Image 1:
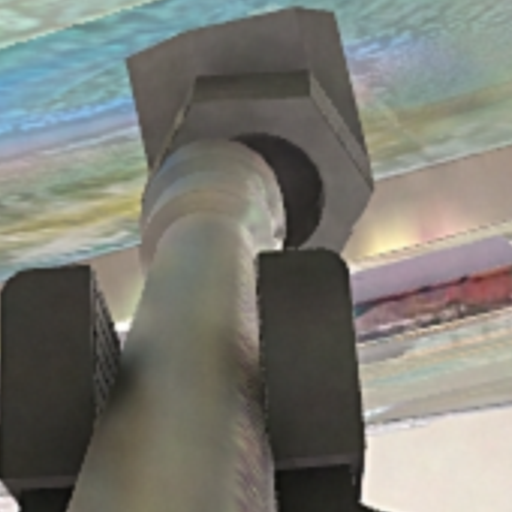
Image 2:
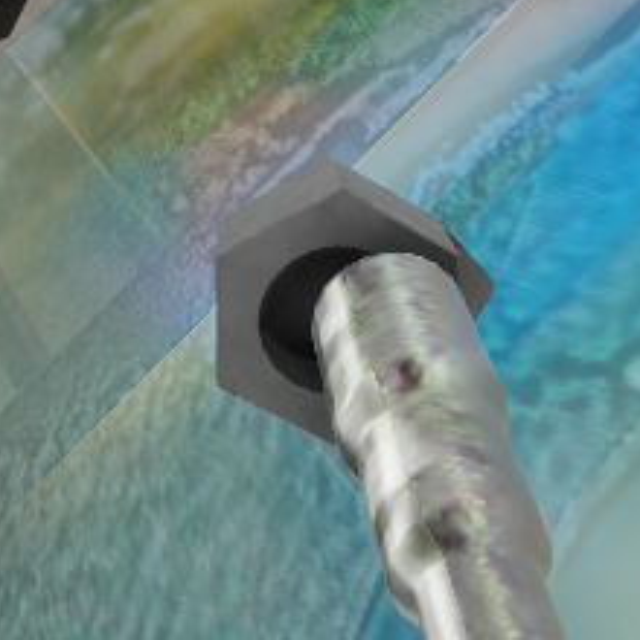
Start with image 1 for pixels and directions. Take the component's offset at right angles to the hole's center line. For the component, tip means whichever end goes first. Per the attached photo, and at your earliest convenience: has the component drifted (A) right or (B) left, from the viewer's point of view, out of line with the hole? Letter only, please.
B

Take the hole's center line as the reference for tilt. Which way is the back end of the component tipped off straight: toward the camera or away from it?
The back end is tipped toward the camera.
